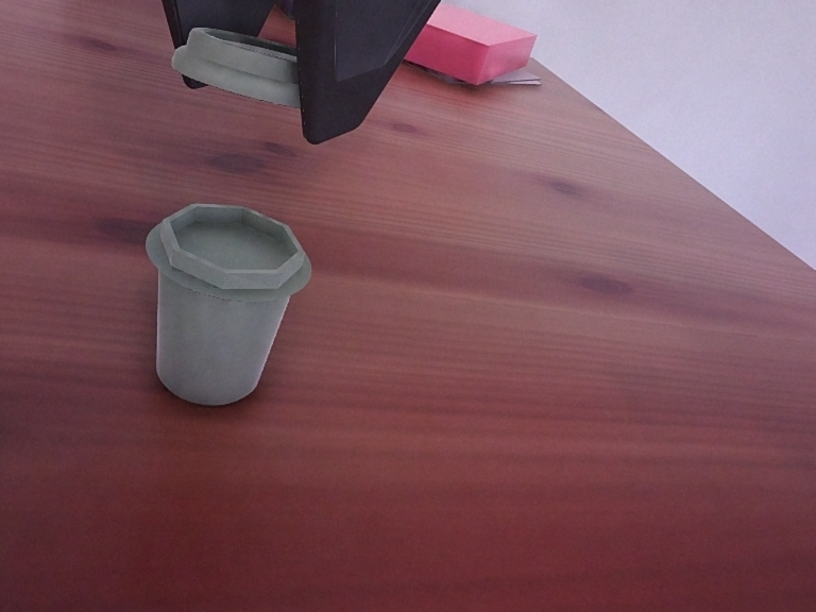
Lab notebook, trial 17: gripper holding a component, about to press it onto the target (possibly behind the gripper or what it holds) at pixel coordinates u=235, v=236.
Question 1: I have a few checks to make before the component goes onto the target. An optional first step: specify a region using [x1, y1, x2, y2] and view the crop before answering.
[40, 0, 410, 370]
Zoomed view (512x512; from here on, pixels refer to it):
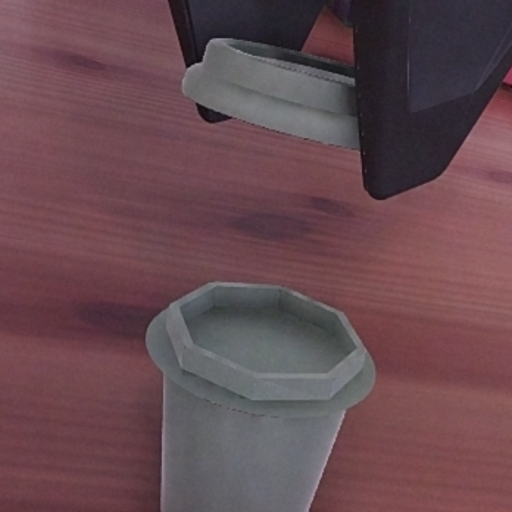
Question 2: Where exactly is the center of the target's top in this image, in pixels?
(270, 328)
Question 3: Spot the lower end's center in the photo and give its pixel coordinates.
(315, 121)
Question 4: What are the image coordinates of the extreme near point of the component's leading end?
(311, 141)
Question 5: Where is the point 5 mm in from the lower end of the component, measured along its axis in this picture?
(322, 84)
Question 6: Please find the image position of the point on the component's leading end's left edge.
(182, 88)
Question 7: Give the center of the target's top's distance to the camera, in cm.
15.4 cm
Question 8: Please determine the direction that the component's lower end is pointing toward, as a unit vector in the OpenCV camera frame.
[-0.25, 0.89, 0.38]
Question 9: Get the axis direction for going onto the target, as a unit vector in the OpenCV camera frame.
[-0.30, 0.81, 0.51]
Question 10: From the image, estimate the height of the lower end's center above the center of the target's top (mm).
33 mm
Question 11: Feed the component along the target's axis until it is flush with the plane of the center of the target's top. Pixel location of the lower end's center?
(275, 322)
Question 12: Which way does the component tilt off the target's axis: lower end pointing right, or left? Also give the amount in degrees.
Right, 1 degree
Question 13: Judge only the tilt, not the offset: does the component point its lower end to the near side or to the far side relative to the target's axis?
Near side
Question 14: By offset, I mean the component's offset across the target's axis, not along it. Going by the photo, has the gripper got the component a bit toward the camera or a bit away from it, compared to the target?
A bit away from the camera, 2 mm.
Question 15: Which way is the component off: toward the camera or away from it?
Away from the camera, 2 mm.
